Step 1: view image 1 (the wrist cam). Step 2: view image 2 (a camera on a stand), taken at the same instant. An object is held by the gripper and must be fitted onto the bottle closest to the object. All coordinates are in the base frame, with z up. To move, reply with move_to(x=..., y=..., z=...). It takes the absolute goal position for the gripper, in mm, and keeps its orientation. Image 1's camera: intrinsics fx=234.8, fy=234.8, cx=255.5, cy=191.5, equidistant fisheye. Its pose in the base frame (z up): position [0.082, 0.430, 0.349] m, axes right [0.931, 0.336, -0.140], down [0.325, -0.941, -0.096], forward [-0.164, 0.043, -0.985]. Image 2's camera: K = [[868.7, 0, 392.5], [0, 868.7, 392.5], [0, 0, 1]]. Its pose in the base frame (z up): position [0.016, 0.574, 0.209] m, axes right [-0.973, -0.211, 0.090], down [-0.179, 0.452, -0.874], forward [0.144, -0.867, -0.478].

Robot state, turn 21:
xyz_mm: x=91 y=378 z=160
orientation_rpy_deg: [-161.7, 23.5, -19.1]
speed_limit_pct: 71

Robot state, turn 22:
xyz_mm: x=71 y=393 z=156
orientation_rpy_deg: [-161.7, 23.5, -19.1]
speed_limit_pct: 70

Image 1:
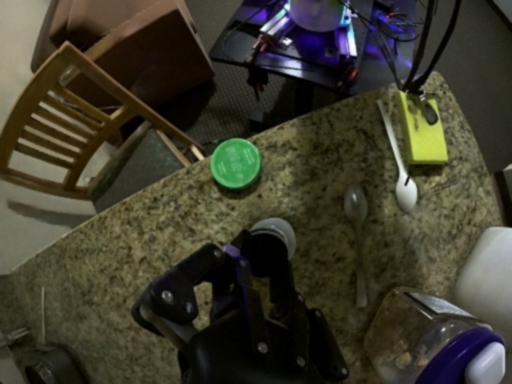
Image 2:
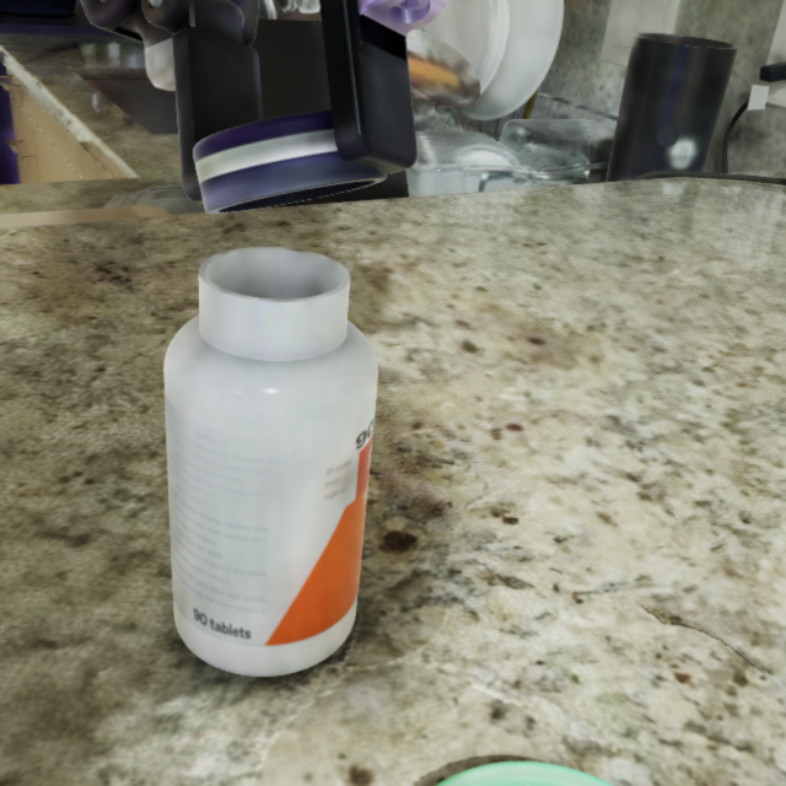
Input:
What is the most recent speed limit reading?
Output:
70%
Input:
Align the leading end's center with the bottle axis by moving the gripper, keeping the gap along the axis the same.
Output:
move_to(x=75, y=394, z=156)
